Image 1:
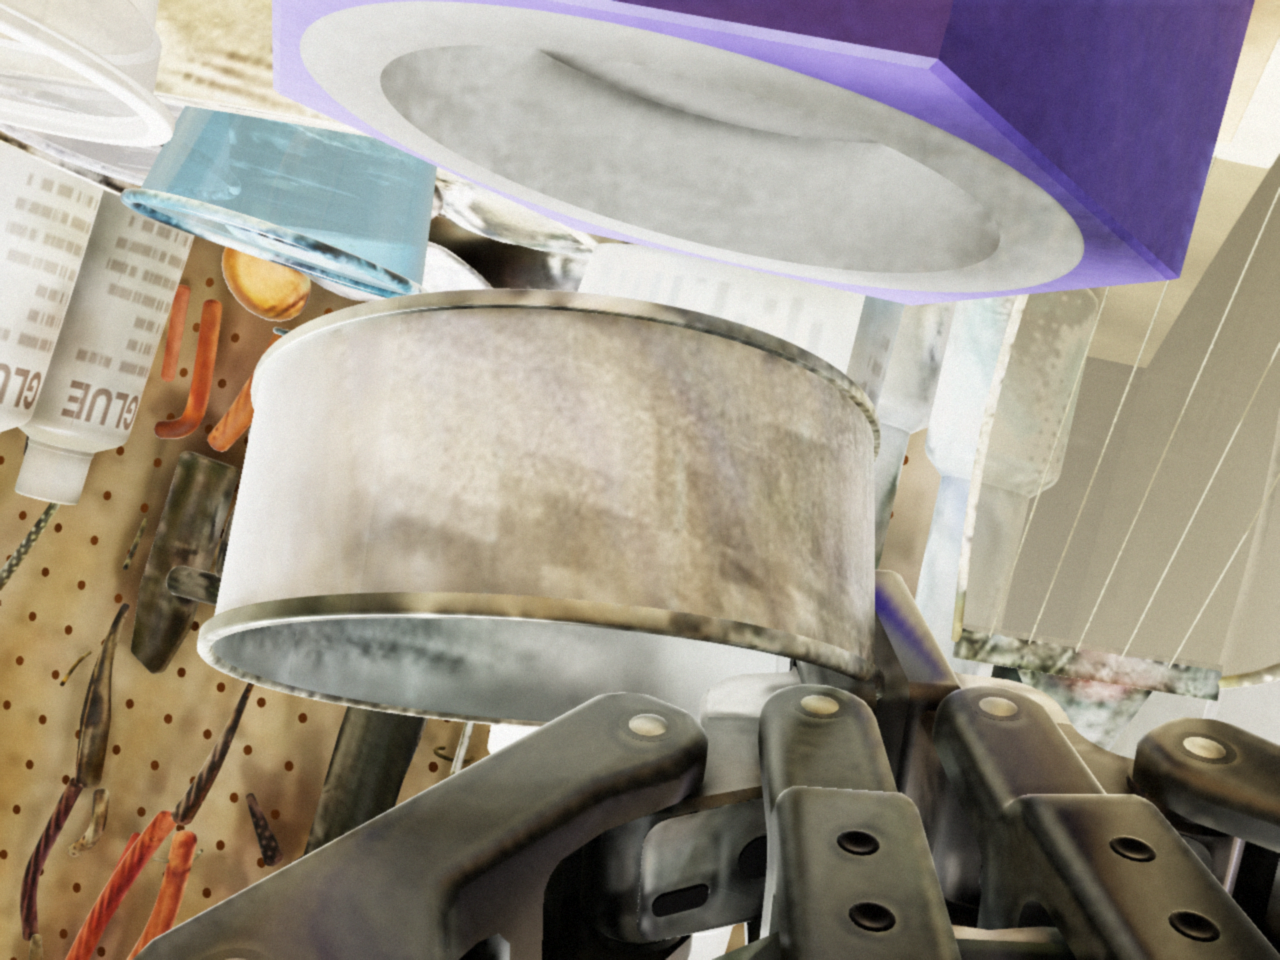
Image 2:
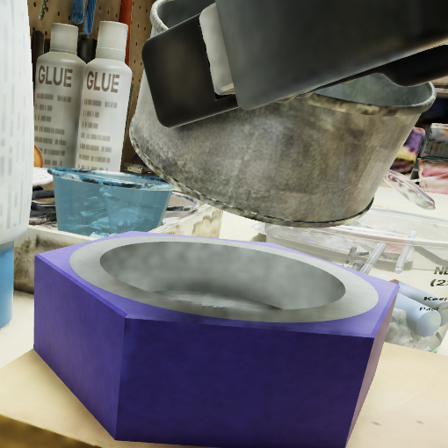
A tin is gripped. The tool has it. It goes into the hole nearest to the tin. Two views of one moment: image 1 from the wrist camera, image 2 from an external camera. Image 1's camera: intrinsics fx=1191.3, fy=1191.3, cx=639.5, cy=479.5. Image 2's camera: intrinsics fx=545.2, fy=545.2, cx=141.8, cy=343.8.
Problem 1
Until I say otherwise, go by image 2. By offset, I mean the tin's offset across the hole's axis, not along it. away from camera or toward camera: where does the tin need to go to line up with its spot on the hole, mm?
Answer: toward camera, 5 mm
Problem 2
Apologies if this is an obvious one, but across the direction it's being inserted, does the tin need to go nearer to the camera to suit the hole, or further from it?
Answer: nearer
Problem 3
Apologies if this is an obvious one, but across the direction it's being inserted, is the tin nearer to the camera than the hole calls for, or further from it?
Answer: further
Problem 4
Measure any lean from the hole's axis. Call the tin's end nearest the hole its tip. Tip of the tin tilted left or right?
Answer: Left
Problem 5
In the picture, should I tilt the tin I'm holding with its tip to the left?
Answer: No
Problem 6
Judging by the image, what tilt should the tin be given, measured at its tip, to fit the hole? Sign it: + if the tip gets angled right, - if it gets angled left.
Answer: 11°
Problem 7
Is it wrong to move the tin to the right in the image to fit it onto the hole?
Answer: Yes
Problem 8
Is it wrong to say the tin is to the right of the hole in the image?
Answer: No
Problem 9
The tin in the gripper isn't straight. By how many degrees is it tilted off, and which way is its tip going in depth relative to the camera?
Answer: 20°, tip away from the camera
